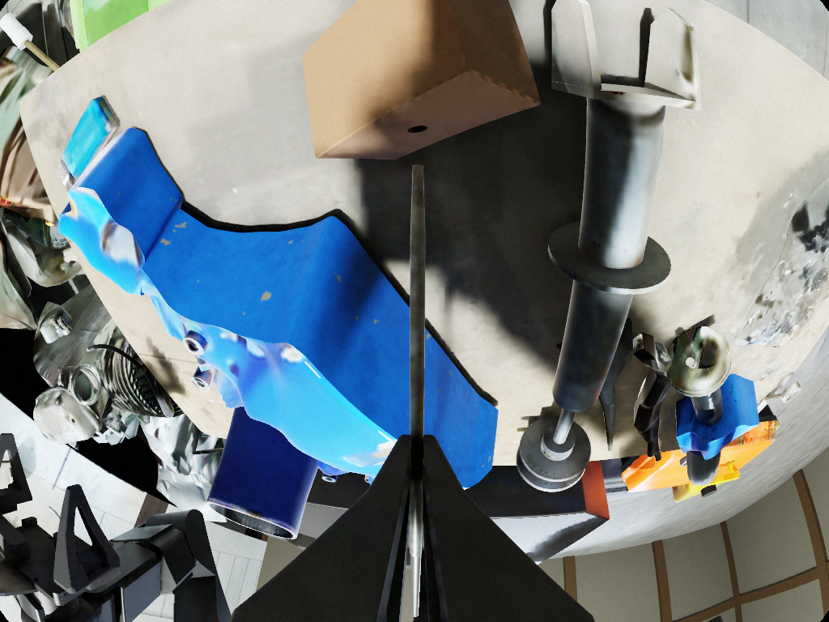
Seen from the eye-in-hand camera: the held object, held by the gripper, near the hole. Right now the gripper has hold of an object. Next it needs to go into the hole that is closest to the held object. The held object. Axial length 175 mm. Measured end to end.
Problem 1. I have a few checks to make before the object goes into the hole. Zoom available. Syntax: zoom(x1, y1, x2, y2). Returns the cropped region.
zoom(340, 90, 550, 300)
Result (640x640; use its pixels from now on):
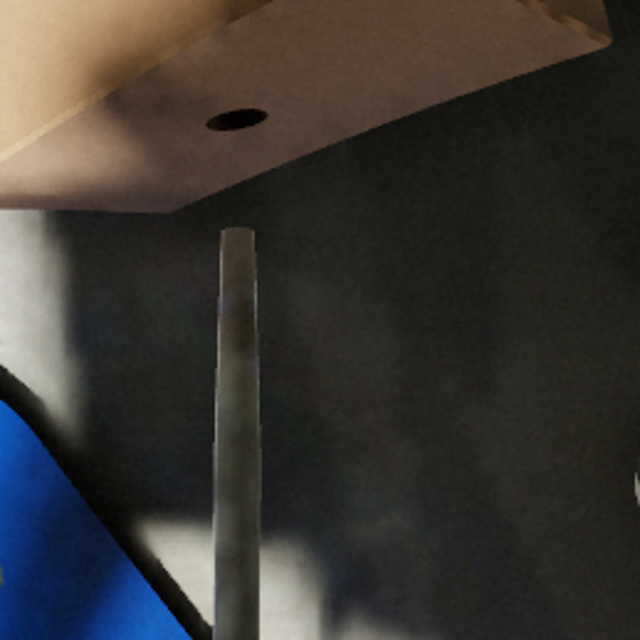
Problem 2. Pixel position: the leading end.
(238, 231)
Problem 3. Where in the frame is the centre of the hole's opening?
(236, 120)
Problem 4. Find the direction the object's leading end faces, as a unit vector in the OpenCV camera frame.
[0.00, -0.99, -0.11]
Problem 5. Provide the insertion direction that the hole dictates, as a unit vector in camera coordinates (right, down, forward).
[-0.17, -0.97, -0.18]
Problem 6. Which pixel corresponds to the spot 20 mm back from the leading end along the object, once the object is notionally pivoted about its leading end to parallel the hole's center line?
(275, 439)
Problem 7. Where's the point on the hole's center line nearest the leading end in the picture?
(257, 229)
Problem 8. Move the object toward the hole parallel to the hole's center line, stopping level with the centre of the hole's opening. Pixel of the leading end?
(217, 121)
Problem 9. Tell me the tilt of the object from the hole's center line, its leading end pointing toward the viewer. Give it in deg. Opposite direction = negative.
-5
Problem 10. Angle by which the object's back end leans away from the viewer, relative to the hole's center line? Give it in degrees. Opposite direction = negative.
-5
